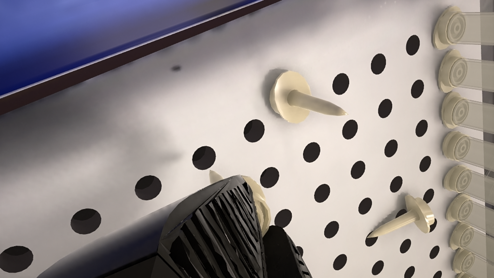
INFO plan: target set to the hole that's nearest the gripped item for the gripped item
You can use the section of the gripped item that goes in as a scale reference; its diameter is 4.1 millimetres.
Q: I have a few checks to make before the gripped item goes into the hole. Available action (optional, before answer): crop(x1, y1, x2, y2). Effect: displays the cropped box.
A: crop(150, 100, 250, 200)
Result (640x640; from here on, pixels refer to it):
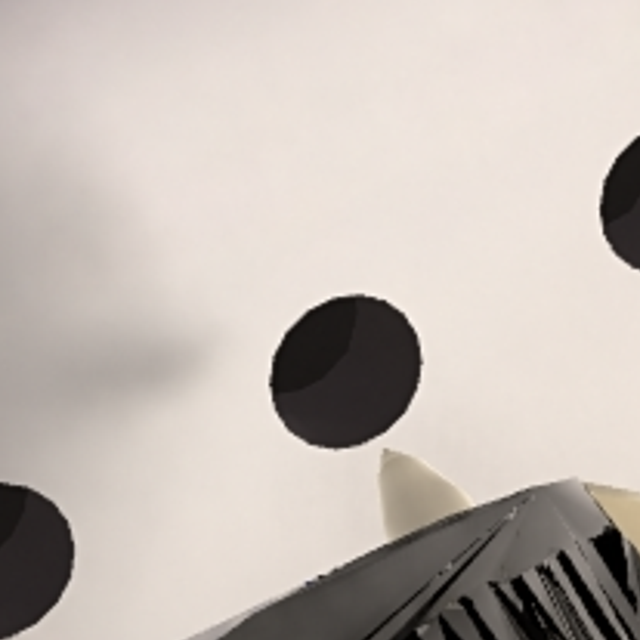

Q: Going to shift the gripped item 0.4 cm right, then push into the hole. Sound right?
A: No. Tilt the gripped item's rear end 9.1° right, pivoting on its leading end. Then make that move, and guide it straight in.

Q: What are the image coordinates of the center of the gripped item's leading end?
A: (383, 447)

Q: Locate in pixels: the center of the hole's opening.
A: (347, 372)

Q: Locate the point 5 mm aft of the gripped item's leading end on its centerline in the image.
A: (404, 482)

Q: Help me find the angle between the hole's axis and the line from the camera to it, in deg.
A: 29.0

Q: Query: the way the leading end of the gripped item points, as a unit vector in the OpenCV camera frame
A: [-0.32, -0.31, 0.90]

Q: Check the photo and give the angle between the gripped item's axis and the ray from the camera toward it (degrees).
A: 26.5

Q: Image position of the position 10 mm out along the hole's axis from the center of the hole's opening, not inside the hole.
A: (410, 425)

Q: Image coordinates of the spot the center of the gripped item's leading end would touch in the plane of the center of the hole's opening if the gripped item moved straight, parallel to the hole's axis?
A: (292, 368)

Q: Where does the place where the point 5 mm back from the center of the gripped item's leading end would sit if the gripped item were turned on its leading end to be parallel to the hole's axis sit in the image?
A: (418, 478)
